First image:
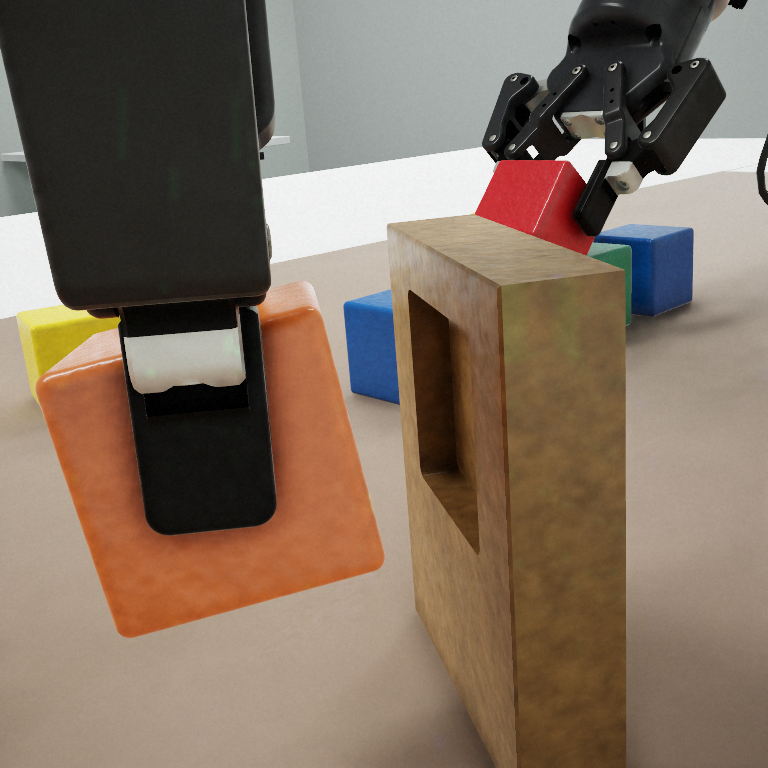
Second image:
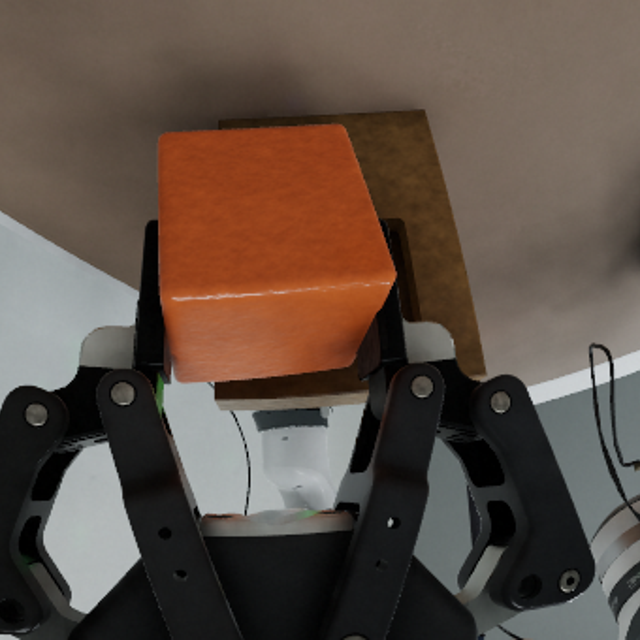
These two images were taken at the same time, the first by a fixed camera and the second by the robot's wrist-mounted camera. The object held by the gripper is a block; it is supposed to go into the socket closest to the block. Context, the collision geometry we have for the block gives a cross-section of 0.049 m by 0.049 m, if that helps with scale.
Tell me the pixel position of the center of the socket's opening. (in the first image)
(441, 413)
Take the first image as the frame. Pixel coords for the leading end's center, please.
(346, 409)
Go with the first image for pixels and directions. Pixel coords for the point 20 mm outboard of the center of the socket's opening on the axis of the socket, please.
(358, 426)
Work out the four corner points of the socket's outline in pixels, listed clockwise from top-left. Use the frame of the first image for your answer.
(407, 287), (468, 333), (480, 559), (420, 474)
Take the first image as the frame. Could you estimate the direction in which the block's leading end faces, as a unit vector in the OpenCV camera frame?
[0.97, -0.26, 0.05]
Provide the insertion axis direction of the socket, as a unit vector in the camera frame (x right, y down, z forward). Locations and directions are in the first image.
[0.97, -0.14, 0.19]
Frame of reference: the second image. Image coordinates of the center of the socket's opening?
(344, 285)
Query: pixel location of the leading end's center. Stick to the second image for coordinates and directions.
(254, 303)
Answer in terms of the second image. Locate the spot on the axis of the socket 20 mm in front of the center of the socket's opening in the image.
(351, 261)
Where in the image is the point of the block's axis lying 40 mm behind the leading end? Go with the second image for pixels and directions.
(264, 221)
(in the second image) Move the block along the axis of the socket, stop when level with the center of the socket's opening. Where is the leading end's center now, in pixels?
(257, 330)
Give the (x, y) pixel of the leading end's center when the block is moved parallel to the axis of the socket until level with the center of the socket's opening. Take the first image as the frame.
(479, 390)
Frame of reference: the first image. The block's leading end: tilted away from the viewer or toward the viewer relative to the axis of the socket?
toward
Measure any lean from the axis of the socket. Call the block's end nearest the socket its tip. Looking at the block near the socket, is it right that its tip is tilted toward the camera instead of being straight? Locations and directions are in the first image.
Yes
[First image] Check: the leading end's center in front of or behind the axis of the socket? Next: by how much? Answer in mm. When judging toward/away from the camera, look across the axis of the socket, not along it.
in front, 34 mm
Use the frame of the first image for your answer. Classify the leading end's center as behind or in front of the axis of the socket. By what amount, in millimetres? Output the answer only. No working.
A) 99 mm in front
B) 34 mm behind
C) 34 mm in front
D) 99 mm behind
C
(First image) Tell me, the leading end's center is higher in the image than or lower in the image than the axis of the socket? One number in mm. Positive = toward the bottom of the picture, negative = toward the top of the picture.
-4
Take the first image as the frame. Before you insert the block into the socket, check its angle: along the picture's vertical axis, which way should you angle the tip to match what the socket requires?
Down
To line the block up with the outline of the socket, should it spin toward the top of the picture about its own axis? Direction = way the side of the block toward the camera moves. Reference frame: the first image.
no
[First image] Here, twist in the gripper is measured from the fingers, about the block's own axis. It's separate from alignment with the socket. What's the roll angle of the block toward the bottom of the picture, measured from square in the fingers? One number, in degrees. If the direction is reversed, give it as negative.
-5
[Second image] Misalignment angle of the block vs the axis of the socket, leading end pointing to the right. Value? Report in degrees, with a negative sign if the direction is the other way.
-4
